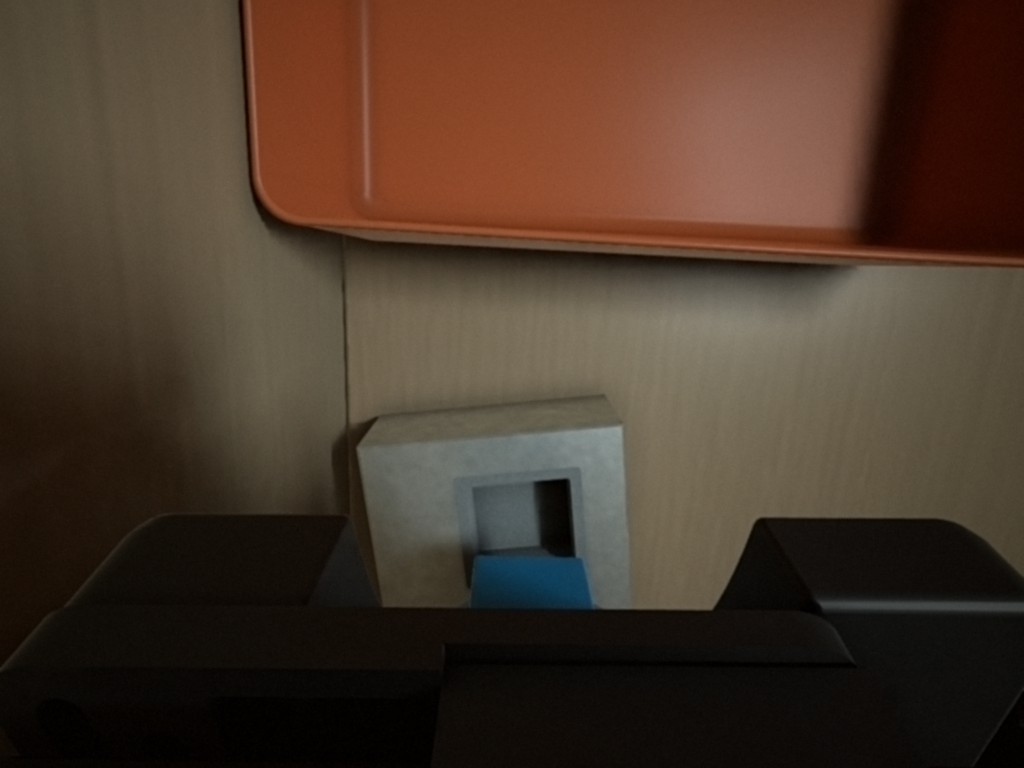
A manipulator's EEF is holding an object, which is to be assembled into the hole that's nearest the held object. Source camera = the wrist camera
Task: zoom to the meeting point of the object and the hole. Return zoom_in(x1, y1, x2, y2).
zoom_in(400, 400, 700, 700)
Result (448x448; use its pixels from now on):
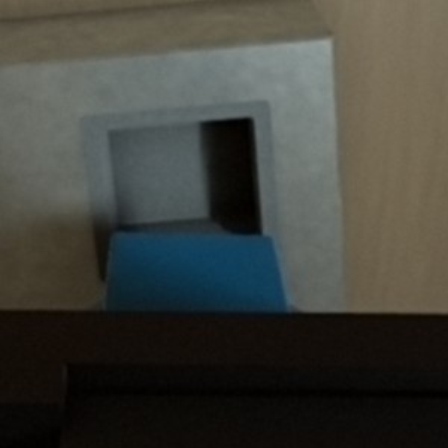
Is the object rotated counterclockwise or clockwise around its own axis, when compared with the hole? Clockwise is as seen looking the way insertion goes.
clockwise
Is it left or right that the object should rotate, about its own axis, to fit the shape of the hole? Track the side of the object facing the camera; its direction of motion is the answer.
left
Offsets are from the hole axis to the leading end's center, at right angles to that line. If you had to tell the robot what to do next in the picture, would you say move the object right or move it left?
I'd say move it left.
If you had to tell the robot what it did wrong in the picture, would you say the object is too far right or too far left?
I'd say it's too far right.
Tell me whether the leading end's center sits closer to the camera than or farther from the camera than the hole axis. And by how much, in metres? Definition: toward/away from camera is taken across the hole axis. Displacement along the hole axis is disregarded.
0.009 m farther
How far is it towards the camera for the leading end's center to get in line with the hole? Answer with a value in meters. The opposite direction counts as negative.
+0.009
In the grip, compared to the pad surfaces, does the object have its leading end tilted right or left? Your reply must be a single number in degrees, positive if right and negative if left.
-1
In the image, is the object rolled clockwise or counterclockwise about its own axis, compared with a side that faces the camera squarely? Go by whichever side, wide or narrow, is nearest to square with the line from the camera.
clockwise
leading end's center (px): (190, 301)
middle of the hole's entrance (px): (182, 193)
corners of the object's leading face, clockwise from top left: (111, 230), (274, 233), (266, 370), (110, 367)
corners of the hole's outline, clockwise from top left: (97, 129), (254, 116), (264, 255), (114, 267)
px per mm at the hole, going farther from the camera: 4.3
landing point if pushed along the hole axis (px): (187, 232)
